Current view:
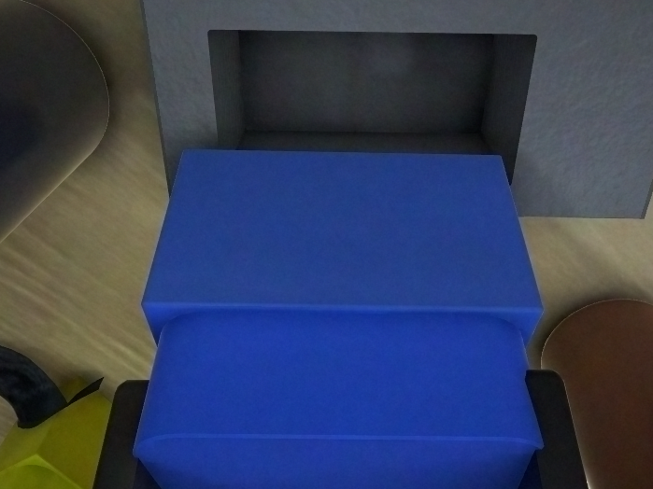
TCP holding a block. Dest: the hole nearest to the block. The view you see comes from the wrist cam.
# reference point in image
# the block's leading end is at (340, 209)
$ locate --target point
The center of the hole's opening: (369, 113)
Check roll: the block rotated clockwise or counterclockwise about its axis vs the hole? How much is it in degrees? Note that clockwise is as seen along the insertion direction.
1° clockwise
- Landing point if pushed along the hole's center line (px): (341, 198)
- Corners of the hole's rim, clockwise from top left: (207, 29), (538, 34), (511, 186), (222, 182)
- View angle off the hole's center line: 17°
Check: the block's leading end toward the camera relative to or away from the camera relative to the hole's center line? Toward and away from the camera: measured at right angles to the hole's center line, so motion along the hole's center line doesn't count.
Away
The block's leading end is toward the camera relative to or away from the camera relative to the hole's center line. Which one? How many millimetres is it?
19.0 mm away
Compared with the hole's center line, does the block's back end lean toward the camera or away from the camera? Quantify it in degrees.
18° away
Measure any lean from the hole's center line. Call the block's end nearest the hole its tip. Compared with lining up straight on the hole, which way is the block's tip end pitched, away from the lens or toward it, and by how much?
Toward the lens, 18°
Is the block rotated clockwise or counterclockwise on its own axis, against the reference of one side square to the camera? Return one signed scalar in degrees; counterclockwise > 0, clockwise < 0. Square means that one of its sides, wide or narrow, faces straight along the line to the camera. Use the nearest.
-2
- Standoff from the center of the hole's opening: 5.5 mm
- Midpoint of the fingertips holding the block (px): (341, 376)
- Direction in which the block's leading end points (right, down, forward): [0.00, -0.75, 0.66]
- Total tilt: 18°
